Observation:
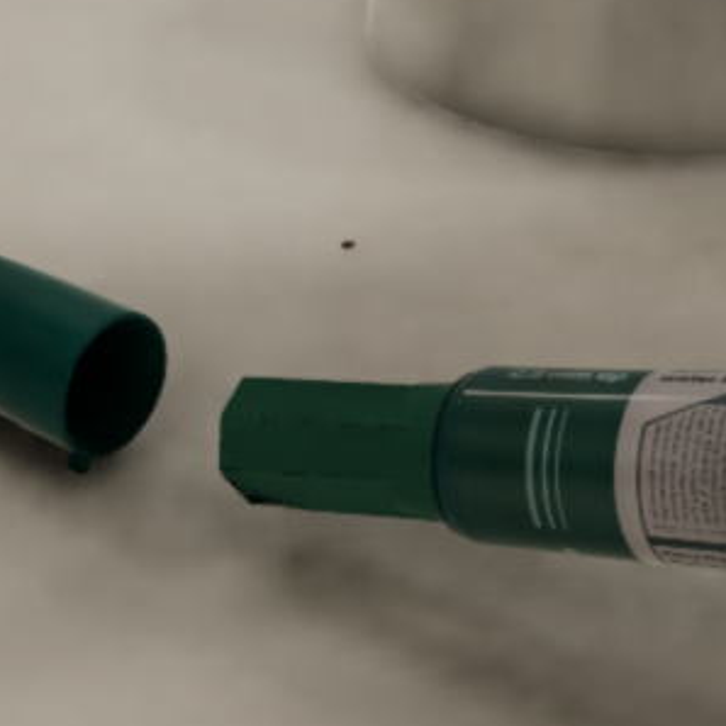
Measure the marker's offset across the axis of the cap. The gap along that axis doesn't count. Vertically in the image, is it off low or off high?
High

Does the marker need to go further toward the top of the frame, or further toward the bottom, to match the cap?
Further toward the bottom

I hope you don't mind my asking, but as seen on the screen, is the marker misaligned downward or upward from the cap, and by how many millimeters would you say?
Upward, 1 mm

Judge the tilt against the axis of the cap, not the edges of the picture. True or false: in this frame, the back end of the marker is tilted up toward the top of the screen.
True

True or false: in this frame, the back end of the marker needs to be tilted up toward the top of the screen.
False

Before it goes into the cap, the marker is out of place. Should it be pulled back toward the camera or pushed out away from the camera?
Pulled back

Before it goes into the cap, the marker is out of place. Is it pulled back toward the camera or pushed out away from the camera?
Pushed out
